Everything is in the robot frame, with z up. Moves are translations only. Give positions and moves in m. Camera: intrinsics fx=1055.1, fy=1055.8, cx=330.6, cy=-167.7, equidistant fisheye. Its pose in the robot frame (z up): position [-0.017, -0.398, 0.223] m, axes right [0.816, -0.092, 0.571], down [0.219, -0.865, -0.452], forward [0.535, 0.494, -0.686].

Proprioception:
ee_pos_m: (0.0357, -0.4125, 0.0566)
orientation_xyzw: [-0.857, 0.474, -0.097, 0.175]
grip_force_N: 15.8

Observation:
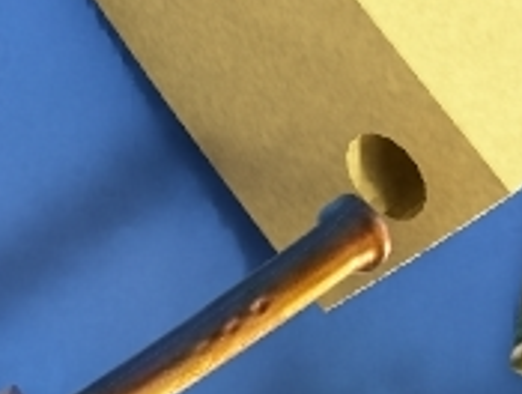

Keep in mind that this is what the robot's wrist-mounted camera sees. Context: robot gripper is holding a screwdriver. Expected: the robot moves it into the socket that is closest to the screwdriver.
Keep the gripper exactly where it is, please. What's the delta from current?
(0.0000, 0.0000, 0.0000)
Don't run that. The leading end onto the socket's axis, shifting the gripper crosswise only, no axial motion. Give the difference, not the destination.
(-0.0028, 0.0046, 0.0013)
